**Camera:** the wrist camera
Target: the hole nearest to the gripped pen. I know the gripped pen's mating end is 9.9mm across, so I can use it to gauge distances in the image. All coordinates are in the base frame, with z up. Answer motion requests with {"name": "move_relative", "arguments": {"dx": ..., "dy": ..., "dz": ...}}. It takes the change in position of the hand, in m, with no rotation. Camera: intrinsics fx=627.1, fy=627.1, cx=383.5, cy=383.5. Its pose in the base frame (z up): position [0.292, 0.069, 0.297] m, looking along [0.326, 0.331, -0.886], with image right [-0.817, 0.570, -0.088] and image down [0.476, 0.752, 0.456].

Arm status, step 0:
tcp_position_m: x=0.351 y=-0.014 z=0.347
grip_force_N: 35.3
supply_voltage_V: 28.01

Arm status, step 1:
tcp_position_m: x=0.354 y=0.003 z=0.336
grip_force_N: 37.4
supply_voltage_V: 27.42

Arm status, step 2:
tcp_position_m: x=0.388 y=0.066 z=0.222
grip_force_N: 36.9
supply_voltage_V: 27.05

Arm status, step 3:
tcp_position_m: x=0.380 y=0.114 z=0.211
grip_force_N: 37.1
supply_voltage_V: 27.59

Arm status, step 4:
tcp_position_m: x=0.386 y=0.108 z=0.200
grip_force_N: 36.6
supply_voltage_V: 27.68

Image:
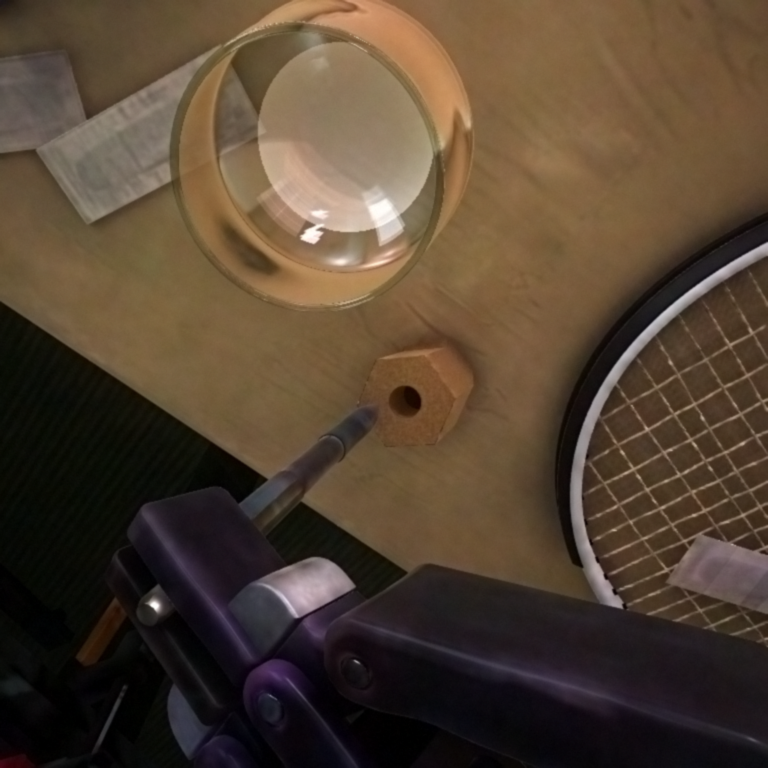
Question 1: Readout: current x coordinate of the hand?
0.386
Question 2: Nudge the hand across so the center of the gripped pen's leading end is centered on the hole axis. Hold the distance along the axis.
{"name": "move_relative", "arguments": {"dx": -0.005, "dy": 0.003, "dz": 0.001}}
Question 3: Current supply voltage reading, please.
27.68 V
